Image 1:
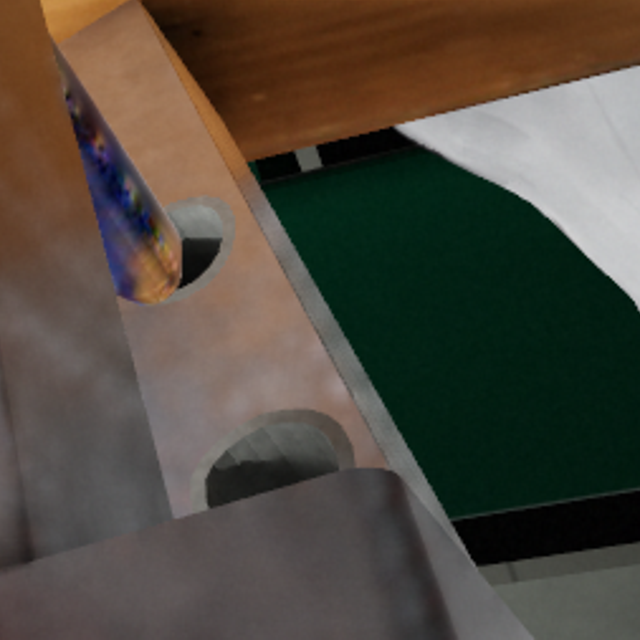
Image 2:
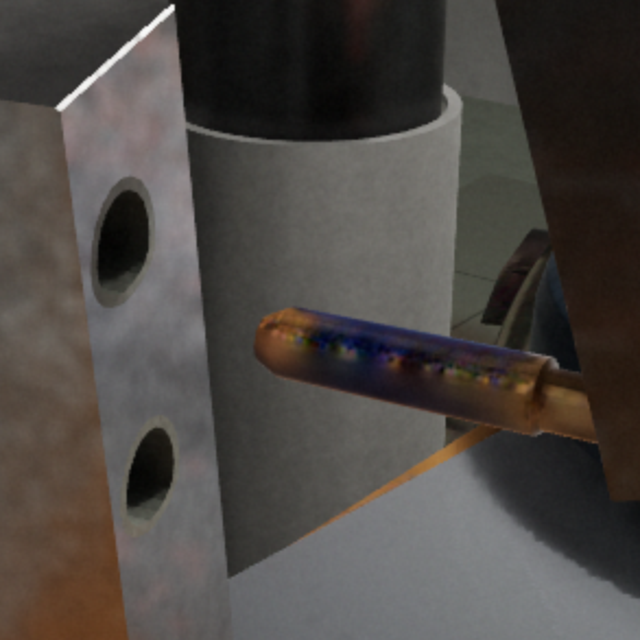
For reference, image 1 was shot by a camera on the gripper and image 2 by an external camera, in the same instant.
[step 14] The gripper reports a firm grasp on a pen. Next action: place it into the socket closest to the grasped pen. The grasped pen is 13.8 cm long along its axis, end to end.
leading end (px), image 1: [153, 281]
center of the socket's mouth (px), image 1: [270, 482]
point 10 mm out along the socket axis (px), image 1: [230, 430]
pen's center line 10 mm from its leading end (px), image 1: [116, 225]
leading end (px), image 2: [265, 338]
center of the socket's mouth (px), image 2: [124, 245]
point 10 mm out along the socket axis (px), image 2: [180, 255]
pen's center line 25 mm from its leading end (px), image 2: [410, 371]
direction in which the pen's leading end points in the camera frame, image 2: [-0.87, -0.20, 0.45]
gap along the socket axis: 24 mm
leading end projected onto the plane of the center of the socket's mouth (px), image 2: [128, 312]
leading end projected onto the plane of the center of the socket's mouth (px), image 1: [246, 404]
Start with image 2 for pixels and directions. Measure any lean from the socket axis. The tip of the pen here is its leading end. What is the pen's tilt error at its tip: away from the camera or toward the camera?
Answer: The tip is off by 3° away from the camera.
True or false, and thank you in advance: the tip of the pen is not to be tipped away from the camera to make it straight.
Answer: True
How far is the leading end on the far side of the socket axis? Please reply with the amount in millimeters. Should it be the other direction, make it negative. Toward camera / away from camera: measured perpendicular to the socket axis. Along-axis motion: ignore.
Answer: 6
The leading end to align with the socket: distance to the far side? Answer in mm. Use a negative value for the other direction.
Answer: -6
